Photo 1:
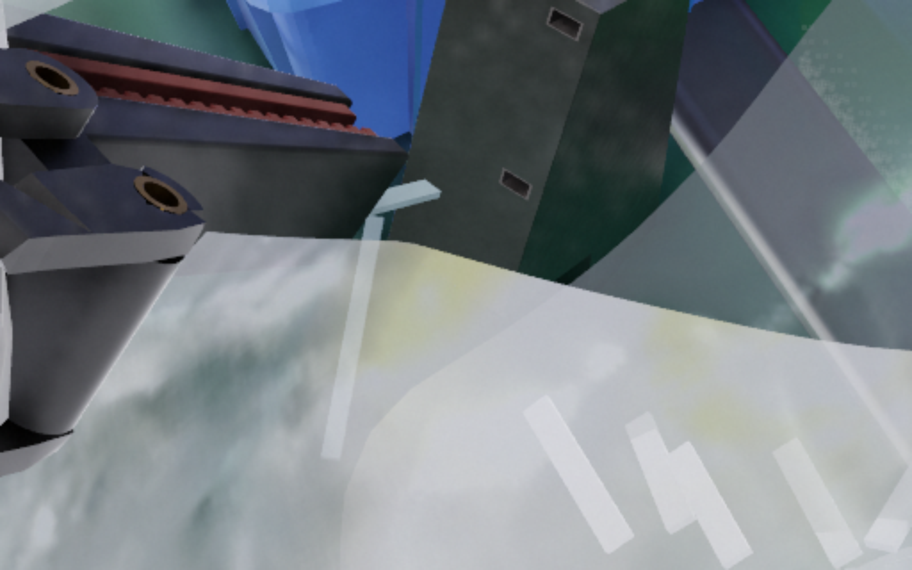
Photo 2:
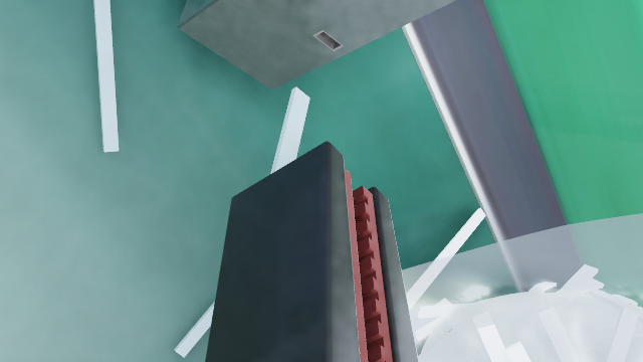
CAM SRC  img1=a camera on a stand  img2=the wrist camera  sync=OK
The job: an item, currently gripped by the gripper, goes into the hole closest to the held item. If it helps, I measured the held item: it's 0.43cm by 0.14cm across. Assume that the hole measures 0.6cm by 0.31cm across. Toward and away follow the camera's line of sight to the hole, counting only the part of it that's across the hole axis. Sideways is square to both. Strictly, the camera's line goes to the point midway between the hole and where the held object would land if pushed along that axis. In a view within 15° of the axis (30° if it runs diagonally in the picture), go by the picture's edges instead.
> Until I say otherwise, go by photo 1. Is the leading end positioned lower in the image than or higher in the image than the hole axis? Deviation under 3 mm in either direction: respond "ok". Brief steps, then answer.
Leading end at (431, 188), hole at (515, 184)
Gap along the axis ≈ 20.9 mm
Pushed straight in, it lands at (495, 151)
Its miss has a component of 38.3 px up in the image
Scale that way ≈ 5.1 px/mm
Offset = 38.3 / 5.1 = 7.5 mm
Answer: Higher
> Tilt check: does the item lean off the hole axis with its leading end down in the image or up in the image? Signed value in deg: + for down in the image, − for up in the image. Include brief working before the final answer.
Leading end at (431, 188)
10 mm back along its center line: (397, 197)
If it were straight, that would be at (398, 207)
The difference has a component of 9.7 px up in the image
At about 5.57 px/mm, that's 9.7 / 5.57 = 1.7 mm
Its rear end leans asin(1.7 / 10) = 10° that way, so its leading end points down in the image
Answer: +10
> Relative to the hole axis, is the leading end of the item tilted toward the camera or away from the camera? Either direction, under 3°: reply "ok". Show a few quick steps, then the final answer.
Leading end at (431, 188)
10 mm back along its center line: (397, 197)
If it were straight, that would be at (398, 207)
The difference has a component of 3.7 px toward the camera
At about 3.9 px/mm, that's 3.7 / 3.9 = 0.9 mm
Its rear end leans asin(0.9 / 10) = 5° that way, so its leading end points away from the camera
Answer: Away
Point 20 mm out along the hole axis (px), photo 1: (455, 221)
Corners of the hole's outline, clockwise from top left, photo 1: (505, 170), (529, 185), (525, 198), (501, 183)
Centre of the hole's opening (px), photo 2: (328, 40)
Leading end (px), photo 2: (301, 93)
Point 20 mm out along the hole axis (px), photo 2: (310, 109)
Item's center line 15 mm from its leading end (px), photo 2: (288, 145)
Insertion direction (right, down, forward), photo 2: [0.21, -0.88, 0.42]
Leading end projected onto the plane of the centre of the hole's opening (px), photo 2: (321, 20)
